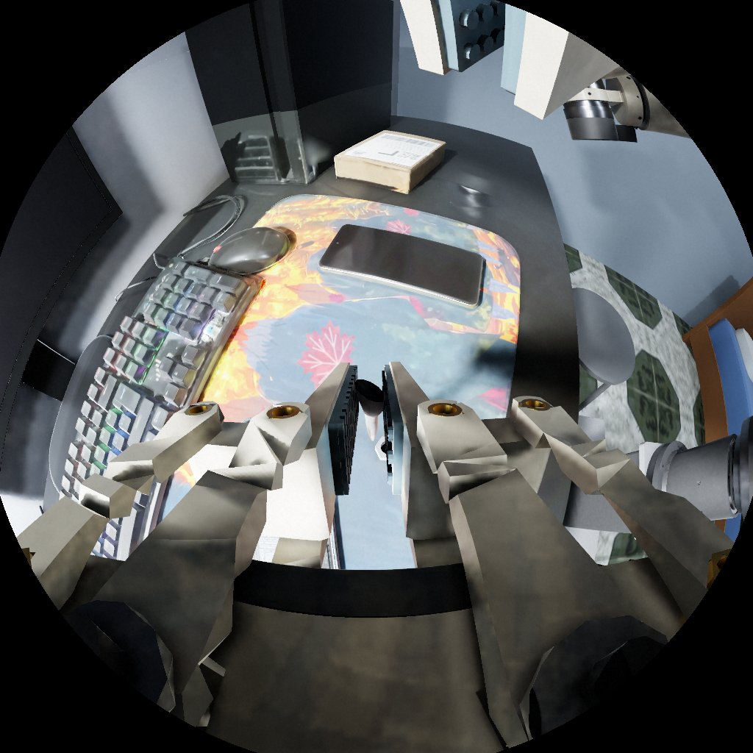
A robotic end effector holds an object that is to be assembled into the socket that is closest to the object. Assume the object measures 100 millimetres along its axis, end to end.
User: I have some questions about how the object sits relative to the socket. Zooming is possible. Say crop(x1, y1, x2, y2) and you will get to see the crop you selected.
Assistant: crop(330, 390, 430, 490)
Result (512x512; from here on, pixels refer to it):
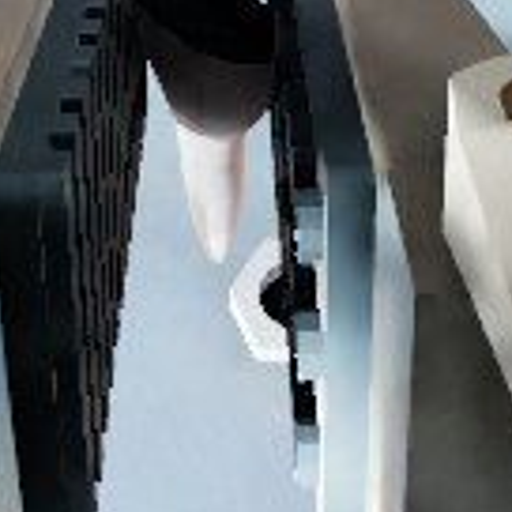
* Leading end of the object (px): (218, 248)
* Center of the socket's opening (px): (293, 294)
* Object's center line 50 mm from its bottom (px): (213, 170)
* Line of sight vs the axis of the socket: 7.6°
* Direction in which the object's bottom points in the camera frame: [0.00, 0.37, 0.93]
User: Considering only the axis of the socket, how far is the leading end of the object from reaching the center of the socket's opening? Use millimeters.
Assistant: Can't tell exactly when looking along the axis: about 0 to 13 mm. A look from the side would settle it.
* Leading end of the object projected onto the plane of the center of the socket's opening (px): (218, 249)
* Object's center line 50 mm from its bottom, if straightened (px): (210, 167)
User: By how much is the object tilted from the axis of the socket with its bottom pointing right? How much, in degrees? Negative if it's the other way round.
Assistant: -0.3
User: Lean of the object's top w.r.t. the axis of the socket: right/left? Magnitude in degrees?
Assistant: Right, 0.3°
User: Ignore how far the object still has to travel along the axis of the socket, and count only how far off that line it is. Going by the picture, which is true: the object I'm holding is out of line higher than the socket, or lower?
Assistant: higher
